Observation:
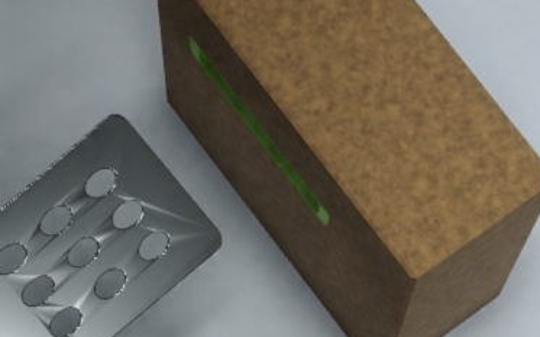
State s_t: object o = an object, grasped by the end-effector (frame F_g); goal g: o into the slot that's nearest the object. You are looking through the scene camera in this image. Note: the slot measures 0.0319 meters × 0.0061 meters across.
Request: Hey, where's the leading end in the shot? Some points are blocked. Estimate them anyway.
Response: (173, 175)
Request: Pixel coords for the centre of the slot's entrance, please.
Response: (258, 131)
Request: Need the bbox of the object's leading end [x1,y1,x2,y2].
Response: [119, 109, 226, 240]
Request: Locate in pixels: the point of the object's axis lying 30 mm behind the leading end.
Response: (25, 300)
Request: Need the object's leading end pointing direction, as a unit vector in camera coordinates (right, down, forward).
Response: [0.66, -0.64, 0.39]
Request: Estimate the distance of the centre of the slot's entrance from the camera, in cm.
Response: 31.5 cm
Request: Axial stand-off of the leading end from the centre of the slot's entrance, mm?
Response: 15 mm
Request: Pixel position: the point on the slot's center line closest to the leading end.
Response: (179, 183)
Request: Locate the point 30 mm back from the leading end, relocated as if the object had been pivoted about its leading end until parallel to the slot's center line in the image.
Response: (8, 284)
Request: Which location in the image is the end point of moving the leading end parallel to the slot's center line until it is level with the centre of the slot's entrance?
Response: (252, 123)
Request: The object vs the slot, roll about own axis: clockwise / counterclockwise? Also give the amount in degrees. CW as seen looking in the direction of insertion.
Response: clockwise, 22°
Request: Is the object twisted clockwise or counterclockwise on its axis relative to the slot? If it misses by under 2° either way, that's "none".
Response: clockwise
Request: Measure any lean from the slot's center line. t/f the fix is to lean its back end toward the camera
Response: false
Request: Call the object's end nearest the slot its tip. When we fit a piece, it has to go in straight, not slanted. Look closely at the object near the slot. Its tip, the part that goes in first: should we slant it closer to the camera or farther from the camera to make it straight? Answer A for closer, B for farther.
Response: A
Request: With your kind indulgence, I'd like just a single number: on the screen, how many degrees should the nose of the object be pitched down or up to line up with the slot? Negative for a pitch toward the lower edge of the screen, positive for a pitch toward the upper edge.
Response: -6°
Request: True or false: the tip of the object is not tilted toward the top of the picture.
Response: False
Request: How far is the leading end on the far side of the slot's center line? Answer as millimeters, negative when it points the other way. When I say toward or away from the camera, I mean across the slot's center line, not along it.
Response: 0
